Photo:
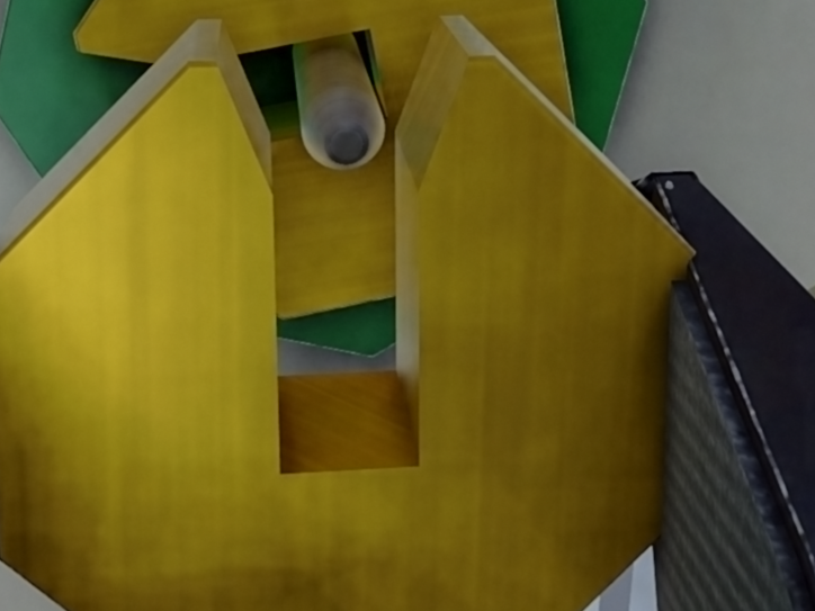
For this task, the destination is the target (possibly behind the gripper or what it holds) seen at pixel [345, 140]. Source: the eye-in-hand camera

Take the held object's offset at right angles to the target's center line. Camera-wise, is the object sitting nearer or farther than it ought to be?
farther

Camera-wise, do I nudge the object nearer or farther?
nearer

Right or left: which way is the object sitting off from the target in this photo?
left
